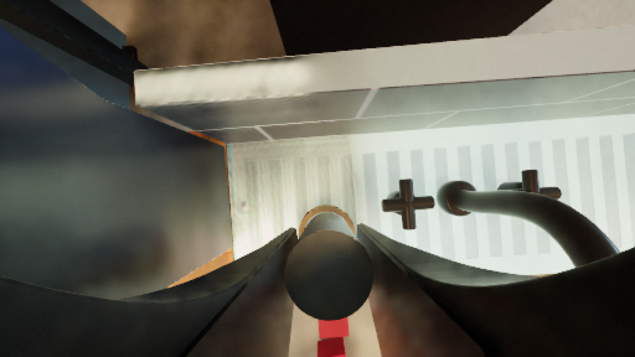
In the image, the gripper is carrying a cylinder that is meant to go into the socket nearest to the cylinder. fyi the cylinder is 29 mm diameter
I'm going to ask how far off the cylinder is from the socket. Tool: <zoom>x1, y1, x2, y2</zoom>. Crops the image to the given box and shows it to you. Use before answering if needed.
<zoom>220, 170, 380, 330</zoom>
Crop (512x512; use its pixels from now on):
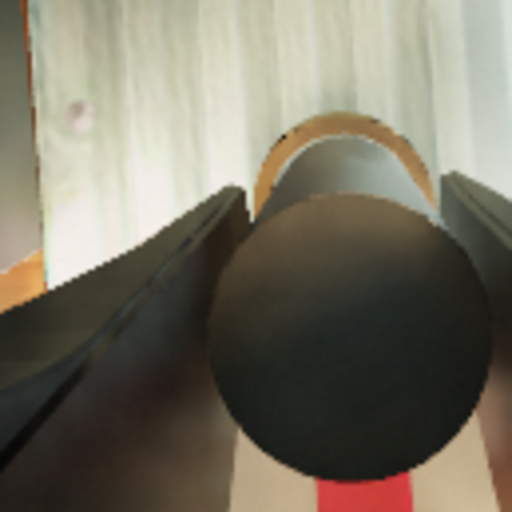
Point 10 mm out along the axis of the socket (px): (345, 218)

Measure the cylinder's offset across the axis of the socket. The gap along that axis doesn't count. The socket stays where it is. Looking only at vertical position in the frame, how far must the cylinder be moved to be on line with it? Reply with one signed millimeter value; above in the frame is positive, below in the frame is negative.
-2.5 mm

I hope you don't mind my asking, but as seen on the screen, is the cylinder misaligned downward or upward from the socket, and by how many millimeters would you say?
Upward, 2.5 mm
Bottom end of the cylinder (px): (345, 206)
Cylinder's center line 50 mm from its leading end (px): (346, 256)

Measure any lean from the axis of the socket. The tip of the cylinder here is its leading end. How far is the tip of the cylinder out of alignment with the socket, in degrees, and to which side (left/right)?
1.8 degrees, right

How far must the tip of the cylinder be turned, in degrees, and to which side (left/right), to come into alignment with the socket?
1.8 degrees, left
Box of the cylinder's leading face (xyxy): [275, 135, 415, 276]

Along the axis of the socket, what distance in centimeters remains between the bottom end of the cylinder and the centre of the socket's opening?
Can't tell exactly when looking along the axis: probably 0.00 to 1.90 cm. A look from the side would settle it.
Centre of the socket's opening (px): (344, 209)

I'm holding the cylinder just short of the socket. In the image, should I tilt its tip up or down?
Up

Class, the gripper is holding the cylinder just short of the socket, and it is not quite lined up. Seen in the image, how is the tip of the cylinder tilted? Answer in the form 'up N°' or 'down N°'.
down 2.9°

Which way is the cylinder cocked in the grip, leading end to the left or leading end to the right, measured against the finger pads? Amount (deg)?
0.0°
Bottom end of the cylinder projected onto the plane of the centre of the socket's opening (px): (343, 197)
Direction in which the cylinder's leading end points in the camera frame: [0.03, 0.07, 1.00]
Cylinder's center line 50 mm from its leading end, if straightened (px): (357, 273)
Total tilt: 3.4°
